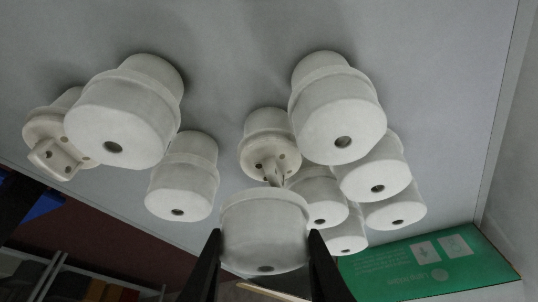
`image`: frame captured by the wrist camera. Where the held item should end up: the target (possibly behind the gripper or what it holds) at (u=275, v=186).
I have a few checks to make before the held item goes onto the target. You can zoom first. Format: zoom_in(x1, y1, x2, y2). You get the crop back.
zoom_in(150, 132, 320, 302)
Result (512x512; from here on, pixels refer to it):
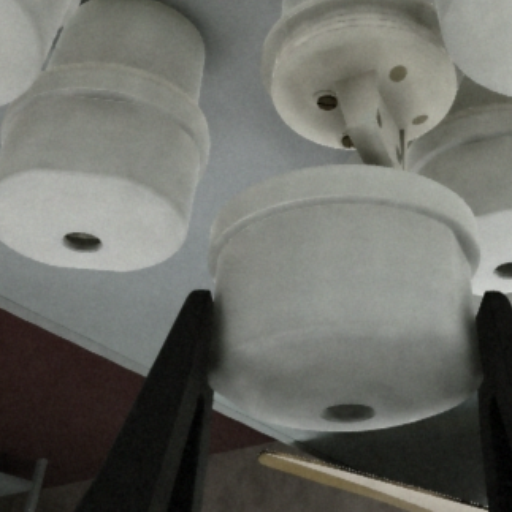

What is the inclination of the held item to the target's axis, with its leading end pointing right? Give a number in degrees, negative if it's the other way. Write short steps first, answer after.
Leading end at (344, 239)
30 mm back along its center line: (348, 405)
If it were straight, that would be at (347, 405)
The difference has a component of 0.8 px right
At about 6.17 px/mm, that's 0.8 / 6.17 = 0.1 mm
Its rear end leans asin(0.1 / 30) = 0° that way
Final answer: 0

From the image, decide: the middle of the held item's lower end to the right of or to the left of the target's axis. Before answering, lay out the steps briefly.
Leading end at (344, 239), target at (378, 163)
Gap along the axis ≈ 18.3 mm
Pushed straight on, it lands at (343, 161)
Its miss has a component of 34.8 px left
Scale that way ≈ 4.75 px/mm
Offset = 34.8 / 4.75 = 7.3 mm
Final answer: left
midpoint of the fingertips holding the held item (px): (347, 305)
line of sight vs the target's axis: 54°
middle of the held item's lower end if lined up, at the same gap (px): (382, 241)
